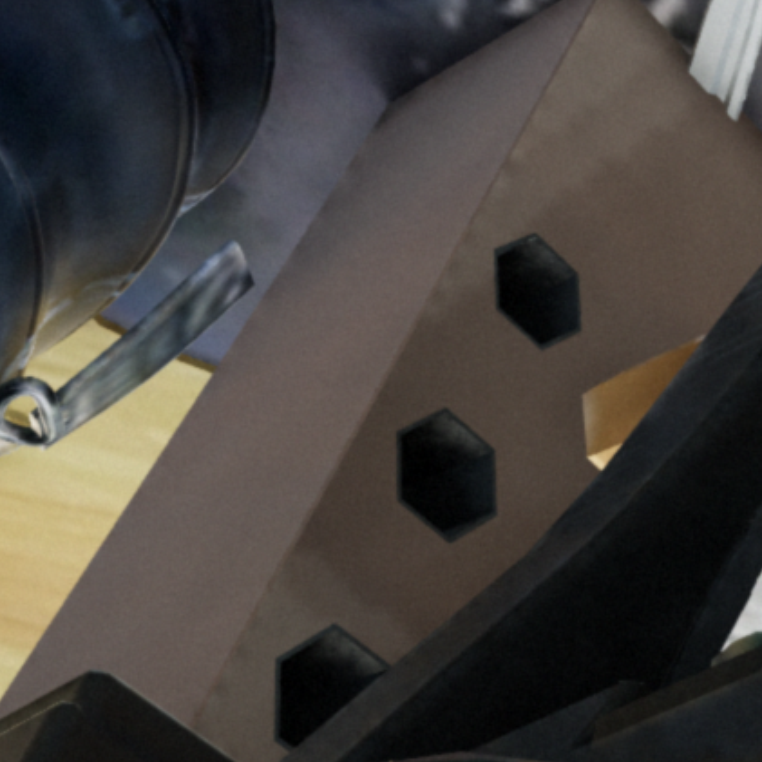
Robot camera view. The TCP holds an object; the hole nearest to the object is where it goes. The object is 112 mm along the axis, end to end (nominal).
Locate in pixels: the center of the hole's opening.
[447, 474]
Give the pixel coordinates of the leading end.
[618, 437]
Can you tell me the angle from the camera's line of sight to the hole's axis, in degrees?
42
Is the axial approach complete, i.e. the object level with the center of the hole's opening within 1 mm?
No
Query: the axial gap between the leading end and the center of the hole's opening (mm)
24.5
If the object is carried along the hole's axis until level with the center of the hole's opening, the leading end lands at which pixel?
[434, 510]
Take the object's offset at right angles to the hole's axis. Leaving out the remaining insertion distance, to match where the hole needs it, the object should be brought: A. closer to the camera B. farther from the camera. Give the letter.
B
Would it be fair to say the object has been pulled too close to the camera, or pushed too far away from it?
pulled
